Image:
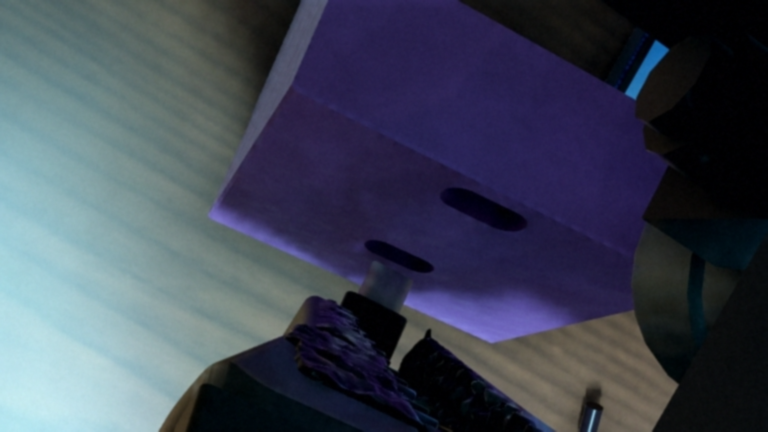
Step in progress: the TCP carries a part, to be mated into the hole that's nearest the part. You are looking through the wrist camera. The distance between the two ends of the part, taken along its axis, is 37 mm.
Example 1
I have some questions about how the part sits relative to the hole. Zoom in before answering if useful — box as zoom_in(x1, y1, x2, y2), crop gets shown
zoom_in(310, 210, 470, 370)
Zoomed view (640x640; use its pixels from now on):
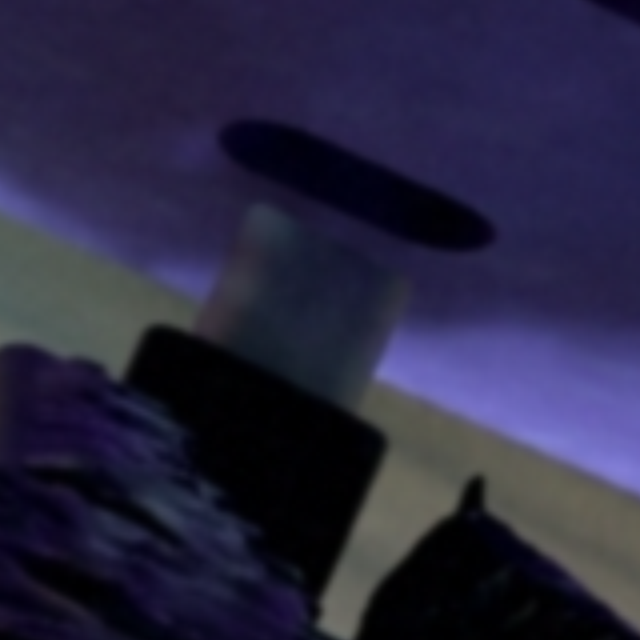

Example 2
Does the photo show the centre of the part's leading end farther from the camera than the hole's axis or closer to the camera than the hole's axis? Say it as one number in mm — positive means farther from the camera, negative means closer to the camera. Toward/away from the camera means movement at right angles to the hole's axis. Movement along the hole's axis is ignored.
+2

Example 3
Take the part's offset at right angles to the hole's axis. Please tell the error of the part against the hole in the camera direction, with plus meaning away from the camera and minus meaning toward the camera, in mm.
+2 mm

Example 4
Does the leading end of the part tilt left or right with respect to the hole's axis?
Right

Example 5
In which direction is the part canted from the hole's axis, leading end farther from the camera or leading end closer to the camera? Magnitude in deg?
7.8 degrees closer
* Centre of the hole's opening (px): [356, 187]
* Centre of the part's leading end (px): [333, 244]
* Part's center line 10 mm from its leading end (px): [238, 451]
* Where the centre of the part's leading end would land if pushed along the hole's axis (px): [347, 202]
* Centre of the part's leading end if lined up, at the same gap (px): [342, 229]
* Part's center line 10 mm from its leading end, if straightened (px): [262, 454]
